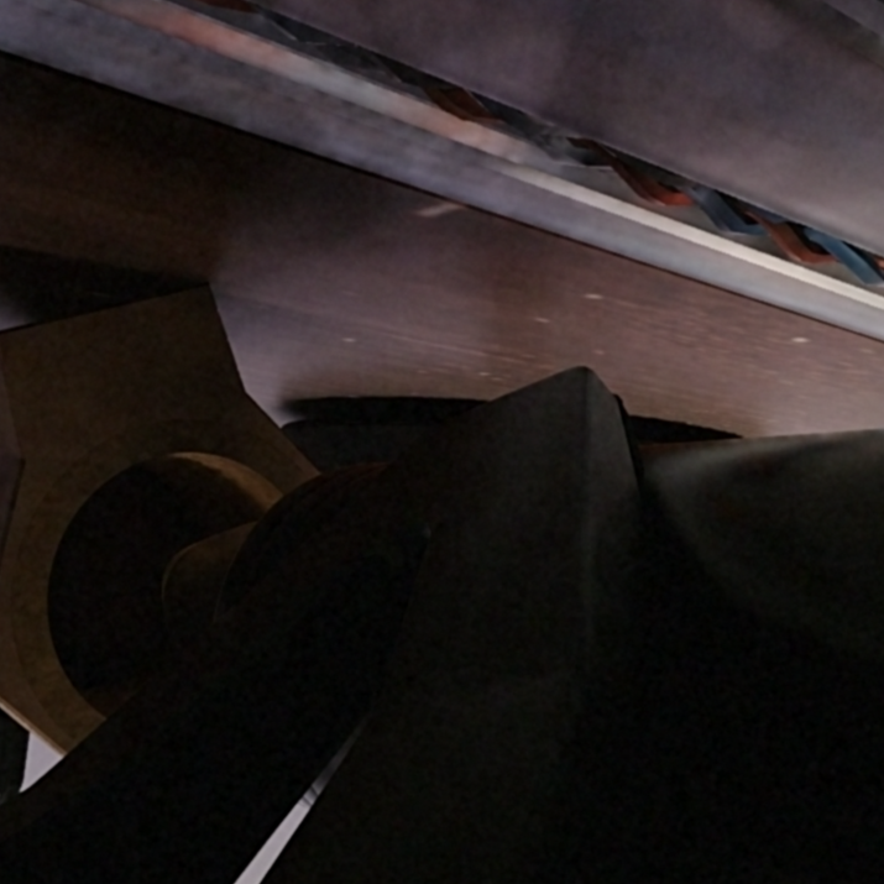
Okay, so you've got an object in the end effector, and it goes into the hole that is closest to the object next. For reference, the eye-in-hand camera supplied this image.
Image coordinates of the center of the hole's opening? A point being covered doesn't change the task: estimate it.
(190,595)
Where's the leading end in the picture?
(218,606)
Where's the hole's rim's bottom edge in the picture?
(153,737)
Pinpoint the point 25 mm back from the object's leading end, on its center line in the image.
(314,626)
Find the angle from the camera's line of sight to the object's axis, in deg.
23
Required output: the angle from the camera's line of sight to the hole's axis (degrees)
21
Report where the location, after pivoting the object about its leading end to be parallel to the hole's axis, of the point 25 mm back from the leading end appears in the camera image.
(312,629)
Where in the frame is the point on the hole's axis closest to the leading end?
(200,597)
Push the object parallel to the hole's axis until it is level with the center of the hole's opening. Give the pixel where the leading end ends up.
(208,603)
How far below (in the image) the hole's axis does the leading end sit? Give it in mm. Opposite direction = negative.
0.5
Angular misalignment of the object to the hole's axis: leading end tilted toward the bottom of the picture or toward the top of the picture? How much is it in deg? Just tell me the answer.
1 degree down
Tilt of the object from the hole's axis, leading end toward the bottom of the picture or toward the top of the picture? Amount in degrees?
1 degree down
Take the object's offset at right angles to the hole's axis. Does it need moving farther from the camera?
No.
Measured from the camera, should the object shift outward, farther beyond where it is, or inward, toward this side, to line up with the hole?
Inward
